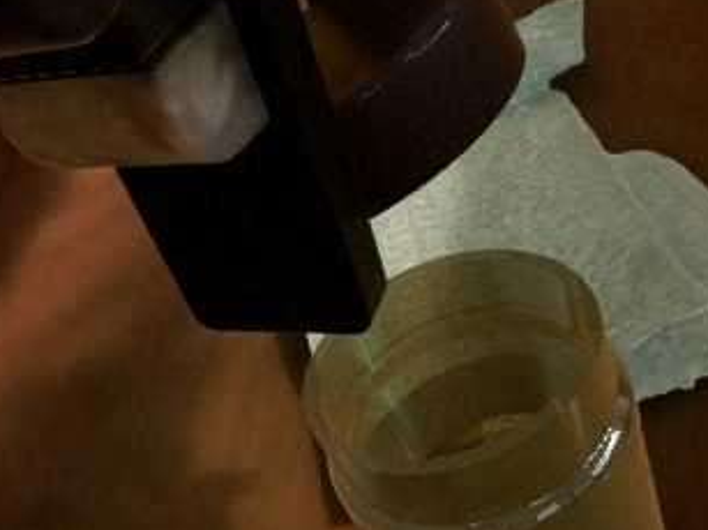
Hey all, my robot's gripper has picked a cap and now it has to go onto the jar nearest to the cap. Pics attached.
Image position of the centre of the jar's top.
(444, 348)

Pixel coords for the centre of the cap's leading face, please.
(364, 137)

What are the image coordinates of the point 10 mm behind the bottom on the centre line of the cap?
(320, 68)

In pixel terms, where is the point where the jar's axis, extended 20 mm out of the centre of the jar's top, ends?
(391, 217)

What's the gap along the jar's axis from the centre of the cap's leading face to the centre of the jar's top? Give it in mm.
20.5 mm

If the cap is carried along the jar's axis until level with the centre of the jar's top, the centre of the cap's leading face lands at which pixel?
(415, 263)

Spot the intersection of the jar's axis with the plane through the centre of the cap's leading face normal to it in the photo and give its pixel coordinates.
(389, 213)

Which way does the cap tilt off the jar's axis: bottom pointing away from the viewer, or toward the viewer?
Toward

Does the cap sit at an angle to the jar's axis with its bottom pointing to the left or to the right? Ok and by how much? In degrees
Right, 10°

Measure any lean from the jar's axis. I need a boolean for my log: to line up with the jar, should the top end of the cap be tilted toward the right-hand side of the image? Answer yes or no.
yes

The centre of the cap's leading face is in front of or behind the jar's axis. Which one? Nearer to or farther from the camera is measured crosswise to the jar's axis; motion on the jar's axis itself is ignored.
Behind

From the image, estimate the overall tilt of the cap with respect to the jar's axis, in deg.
11°
